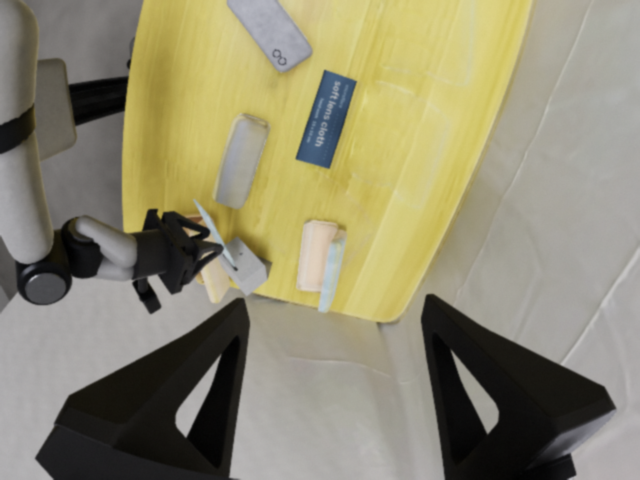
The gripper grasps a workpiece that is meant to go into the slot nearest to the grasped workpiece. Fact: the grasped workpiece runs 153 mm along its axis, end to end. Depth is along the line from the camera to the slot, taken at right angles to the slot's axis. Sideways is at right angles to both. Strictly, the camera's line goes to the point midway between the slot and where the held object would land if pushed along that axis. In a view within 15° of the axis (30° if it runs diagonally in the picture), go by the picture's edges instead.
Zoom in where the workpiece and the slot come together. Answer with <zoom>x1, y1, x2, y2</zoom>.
<zoom>180, 180, 280, 280</zoom>
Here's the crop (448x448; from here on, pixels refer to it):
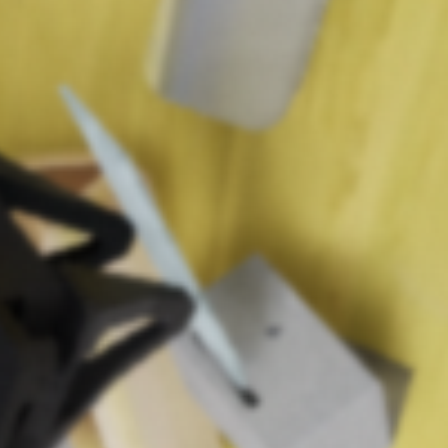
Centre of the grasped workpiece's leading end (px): (214, 349)
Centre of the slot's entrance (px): (223, 368)
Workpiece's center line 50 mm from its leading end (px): (180, 288)
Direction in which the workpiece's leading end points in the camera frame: [-0.03, 0.47, 0.88]

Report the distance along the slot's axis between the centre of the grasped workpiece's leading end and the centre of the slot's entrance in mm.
Can't tell exactly from this far: probably 0 to 23 mm. A closer look would settle it.
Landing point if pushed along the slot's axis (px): (220, 366)
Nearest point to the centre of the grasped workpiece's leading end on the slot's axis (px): (217, 351)

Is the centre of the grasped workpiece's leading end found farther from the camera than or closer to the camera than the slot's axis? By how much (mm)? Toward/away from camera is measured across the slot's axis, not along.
Farther, 1.4 mm

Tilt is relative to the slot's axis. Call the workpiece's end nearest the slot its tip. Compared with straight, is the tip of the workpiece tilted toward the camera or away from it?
The tip is tilted 3° away from the camera.

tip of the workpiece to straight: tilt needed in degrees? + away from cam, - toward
-3°

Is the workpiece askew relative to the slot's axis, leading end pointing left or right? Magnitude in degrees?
Right, 5°

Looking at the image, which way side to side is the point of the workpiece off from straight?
Right
